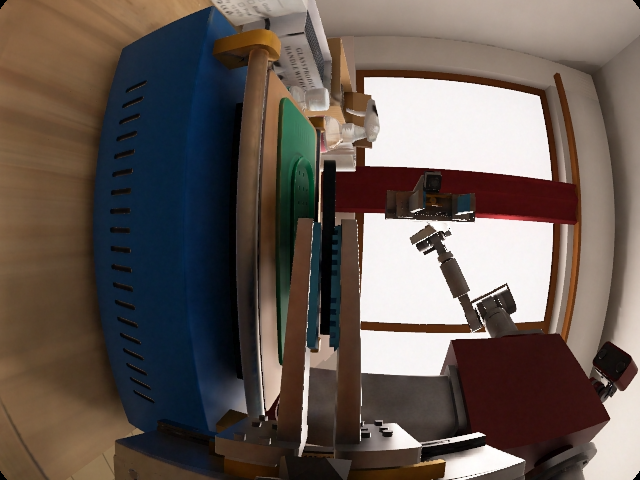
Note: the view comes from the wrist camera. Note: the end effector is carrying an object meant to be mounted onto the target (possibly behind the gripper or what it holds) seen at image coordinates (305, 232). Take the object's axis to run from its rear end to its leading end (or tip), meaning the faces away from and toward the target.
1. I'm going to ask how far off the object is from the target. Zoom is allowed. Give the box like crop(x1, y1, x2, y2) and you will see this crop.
crop(190, 30, 540, 380)
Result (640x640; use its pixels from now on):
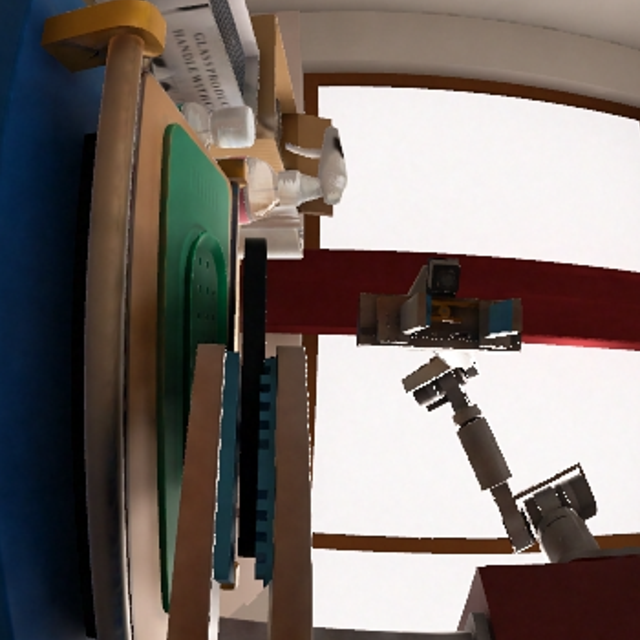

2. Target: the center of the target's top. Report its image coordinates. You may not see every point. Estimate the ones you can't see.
[210, 370]

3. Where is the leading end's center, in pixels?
[250, 371]

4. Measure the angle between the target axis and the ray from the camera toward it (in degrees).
75 deg

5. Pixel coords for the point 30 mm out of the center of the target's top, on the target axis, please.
[288, 373]

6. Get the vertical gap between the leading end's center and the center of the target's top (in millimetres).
16.2 mm

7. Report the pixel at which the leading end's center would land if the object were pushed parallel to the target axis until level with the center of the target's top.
[208, 370]

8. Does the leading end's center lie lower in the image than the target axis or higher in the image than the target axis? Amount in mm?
Higher, 0.3 mm

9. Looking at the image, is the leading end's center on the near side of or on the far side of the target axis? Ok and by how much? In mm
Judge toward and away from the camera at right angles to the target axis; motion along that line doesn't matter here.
Unclear from this view: probably between 10.0 mm to the near side and 2.0 mm to the far side. A closer look or another angle would help.

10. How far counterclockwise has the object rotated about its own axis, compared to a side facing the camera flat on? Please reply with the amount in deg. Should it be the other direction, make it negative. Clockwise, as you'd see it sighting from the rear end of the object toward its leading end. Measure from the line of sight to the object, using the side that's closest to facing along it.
6

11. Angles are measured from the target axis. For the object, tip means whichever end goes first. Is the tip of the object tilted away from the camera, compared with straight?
No

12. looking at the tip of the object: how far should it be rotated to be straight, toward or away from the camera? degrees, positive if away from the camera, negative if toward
+9°
